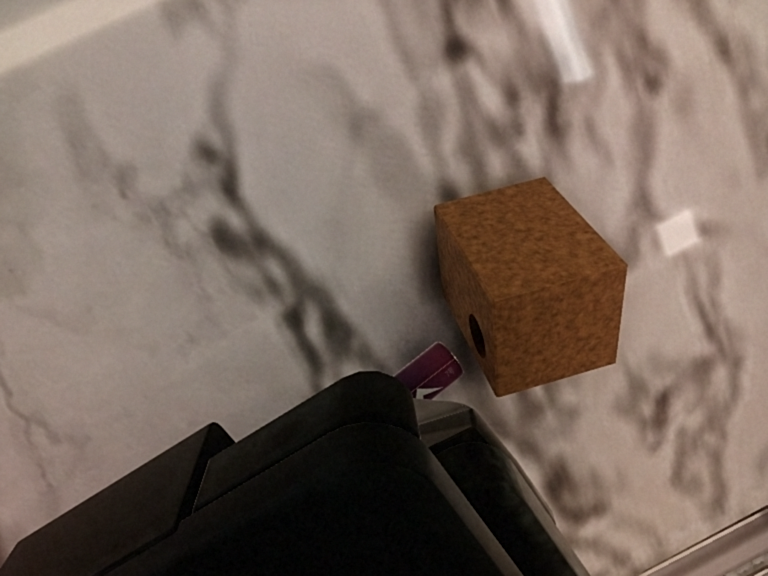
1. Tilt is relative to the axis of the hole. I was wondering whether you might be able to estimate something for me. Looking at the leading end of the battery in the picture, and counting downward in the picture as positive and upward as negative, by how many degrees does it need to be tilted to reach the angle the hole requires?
+22.2°
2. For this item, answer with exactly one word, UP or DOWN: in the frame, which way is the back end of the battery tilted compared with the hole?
DOWN
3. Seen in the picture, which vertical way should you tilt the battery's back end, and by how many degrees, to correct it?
Up, 22.2°
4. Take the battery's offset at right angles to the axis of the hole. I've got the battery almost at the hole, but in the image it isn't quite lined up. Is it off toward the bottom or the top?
bottom
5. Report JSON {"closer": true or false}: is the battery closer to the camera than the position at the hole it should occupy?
{"closer": false}
